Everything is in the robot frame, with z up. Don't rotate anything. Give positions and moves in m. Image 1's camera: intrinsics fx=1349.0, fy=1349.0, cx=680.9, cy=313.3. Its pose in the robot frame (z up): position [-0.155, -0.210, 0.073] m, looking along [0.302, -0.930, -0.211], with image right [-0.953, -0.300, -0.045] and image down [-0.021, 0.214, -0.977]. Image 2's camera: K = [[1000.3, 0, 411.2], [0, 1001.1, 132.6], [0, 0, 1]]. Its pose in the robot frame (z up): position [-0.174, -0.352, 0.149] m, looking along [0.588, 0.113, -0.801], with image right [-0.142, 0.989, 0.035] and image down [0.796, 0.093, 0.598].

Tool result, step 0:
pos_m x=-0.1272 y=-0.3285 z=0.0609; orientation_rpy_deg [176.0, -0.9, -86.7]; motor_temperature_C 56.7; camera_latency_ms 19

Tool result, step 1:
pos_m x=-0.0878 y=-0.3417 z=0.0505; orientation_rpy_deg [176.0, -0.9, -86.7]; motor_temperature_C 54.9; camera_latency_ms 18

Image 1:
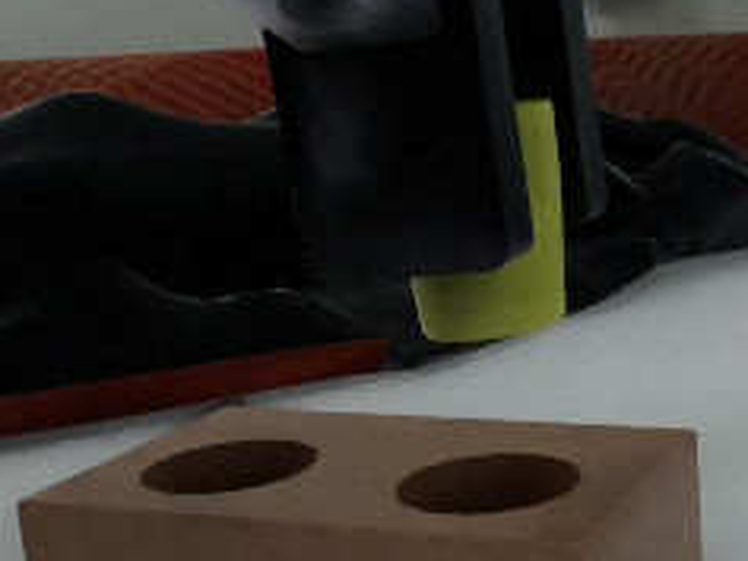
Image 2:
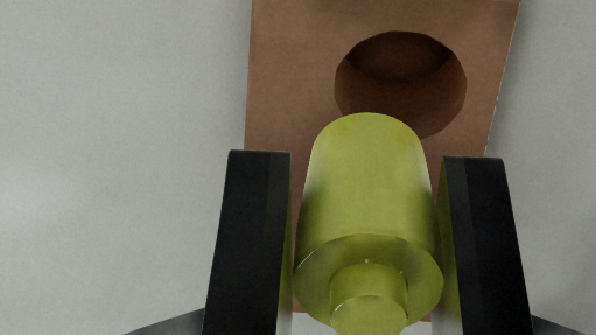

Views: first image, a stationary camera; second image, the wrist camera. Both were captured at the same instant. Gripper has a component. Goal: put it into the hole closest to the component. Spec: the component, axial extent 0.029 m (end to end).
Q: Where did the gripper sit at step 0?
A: x=-0.1272 y=-0.3285 z=0.0609
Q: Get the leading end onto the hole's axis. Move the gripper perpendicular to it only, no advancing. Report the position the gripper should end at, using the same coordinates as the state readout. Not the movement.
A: x=-0.0881 y=-0.3368 z=0.0505
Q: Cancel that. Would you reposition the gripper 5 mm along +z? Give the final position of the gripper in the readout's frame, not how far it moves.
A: x=-0.0878 y=-0.3417 z=0.0555
